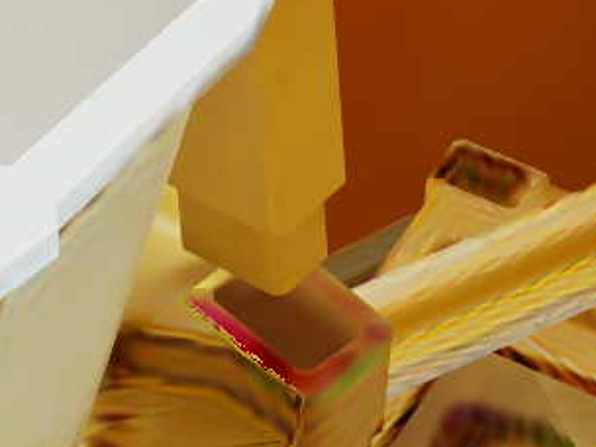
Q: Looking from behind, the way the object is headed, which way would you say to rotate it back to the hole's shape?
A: Clockwise.

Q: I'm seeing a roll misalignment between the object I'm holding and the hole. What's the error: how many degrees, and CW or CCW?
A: 8° CCW

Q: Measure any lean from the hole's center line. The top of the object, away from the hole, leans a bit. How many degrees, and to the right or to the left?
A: 6° to the left

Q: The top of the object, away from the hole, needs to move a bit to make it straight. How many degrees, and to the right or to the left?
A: 6° to the right

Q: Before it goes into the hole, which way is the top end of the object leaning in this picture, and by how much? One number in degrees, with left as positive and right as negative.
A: 6°

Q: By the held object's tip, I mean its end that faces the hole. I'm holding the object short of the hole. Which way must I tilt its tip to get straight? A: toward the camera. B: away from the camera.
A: B

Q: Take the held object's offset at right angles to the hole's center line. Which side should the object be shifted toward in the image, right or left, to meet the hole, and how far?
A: Right, 7 mm

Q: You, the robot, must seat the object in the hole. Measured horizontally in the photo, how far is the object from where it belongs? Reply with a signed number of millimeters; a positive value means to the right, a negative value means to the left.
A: -7 mm

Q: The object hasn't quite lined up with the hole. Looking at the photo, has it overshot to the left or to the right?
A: It has overshot to the left.

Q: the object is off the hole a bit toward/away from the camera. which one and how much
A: away, 12 mm

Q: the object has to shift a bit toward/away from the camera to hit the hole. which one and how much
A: toward, 12 mm

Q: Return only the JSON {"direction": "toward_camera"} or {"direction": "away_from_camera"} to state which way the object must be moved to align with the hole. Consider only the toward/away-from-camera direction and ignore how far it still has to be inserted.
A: {"direction": "toward_camera"}
